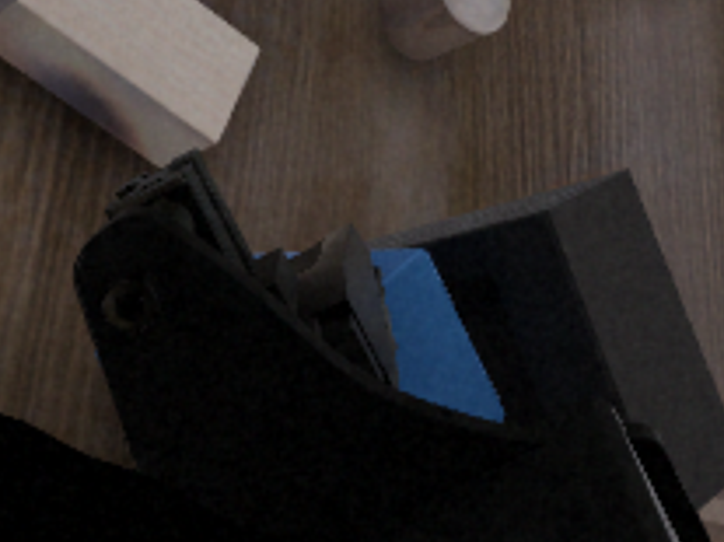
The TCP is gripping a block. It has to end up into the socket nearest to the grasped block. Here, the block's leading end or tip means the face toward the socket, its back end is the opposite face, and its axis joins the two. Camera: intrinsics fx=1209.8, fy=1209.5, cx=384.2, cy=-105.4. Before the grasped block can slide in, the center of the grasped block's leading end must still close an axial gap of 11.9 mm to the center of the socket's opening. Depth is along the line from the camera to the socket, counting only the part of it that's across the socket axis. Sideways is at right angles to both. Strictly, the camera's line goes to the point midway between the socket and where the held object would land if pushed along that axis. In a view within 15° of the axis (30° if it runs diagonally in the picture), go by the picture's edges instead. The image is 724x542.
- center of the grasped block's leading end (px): (348, 325)
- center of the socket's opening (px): (404, 389)
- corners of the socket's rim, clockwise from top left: (276, 320), (491, 273), (567, 476), (332, 484)
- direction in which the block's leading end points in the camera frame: [0.67, -0.36, 0.65]
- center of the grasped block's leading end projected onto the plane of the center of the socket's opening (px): (398, 299)
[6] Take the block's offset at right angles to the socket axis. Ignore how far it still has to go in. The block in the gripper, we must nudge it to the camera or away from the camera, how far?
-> Away from the camera, 9.9 mm.
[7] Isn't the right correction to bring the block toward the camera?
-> No
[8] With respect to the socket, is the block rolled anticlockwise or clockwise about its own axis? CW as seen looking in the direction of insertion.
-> clockwise
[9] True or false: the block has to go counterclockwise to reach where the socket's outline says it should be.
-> True.
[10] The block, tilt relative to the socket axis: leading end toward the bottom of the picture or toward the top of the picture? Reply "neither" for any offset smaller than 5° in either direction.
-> up
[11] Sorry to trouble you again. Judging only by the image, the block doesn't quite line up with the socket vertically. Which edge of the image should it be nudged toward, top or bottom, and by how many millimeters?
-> Bottom, 13.7 mm
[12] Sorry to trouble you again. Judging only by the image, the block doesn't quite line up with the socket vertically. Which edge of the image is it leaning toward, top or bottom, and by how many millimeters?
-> Top, 13.7 mm
